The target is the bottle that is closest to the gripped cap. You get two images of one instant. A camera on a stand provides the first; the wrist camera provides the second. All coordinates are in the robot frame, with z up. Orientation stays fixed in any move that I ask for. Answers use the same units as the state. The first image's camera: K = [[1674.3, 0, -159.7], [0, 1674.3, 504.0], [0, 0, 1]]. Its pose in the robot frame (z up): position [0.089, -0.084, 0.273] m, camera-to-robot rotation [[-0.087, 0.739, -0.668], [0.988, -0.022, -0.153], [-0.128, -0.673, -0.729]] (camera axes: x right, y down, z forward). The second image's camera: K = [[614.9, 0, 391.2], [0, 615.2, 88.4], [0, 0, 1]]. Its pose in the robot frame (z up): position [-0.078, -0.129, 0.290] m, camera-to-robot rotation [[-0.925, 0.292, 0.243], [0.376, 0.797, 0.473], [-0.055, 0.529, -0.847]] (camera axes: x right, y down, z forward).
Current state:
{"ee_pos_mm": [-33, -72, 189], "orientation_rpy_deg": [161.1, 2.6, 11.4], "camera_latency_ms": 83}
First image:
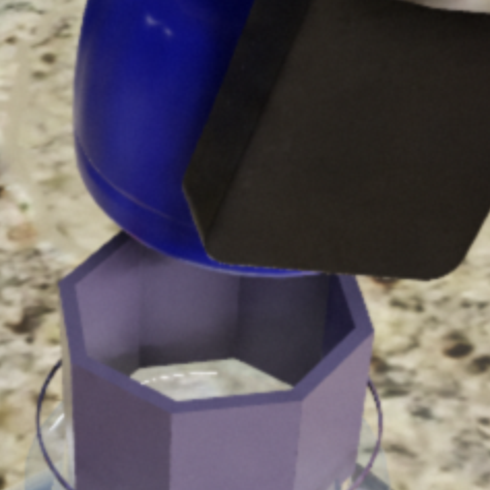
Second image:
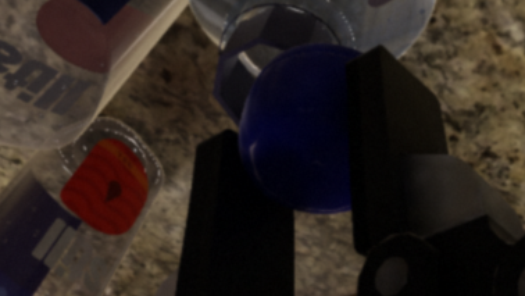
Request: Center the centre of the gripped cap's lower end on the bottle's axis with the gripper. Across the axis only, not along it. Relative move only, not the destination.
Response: [13, -4, 0]
